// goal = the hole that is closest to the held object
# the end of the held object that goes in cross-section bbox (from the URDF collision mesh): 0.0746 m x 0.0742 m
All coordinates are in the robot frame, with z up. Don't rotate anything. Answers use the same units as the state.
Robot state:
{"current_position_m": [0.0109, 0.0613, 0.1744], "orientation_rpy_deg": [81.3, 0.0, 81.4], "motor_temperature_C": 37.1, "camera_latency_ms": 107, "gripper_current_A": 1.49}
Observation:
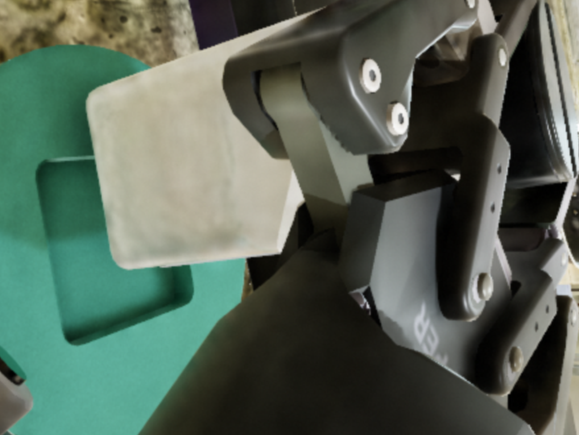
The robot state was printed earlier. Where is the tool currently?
[0.0109, 0.0613, 0.1744]
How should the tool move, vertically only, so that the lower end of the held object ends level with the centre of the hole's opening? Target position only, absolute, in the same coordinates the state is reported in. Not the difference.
[0.0109, 0.0613, 0.1618]
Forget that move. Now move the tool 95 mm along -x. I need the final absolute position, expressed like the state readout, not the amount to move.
[-0.0841, 0.0613, 0.1744]
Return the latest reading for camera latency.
107 ms
